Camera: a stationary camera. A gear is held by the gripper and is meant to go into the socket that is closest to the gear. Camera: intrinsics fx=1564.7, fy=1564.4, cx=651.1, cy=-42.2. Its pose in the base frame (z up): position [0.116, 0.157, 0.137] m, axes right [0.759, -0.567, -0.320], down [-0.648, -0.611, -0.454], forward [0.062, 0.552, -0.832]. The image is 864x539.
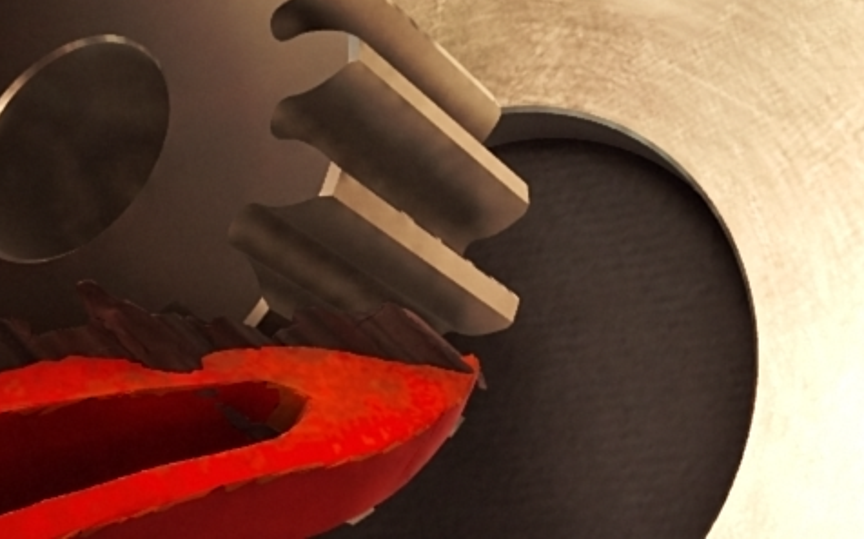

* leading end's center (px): [282, 274]
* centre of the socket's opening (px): [482, 371]
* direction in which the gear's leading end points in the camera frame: [0.36, 0.49, 0.79]
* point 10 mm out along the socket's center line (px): [434, 344]
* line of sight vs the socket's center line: 28.1°
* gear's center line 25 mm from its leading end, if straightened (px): [81, 162]
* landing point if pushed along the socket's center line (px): [430, 356]
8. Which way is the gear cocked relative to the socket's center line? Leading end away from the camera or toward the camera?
toward
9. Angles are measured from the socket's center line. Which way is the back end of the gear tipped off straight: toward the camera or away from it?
The back end is tipped away from the camera.
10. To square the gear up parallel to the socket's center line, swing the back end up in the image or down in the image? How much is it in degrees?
down, 1.1°
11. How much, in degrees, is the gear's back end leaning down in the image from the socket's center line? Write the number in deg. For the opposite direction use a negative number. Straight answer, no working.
-1.1
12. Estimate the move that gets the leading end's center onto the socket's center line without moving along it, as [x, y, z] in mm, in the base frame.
[3.1, -4.6, 0.0]
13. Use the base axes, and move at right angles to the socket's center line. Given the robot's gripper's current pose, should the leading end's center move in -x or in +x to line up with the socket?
+x
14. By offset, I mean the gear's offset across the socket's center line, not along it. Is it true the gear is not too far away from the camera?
No
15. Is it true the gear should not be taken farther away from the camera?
Yes
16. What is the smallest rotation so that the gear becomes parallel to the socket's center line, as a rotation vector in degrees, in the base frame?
[4, 0, 0]
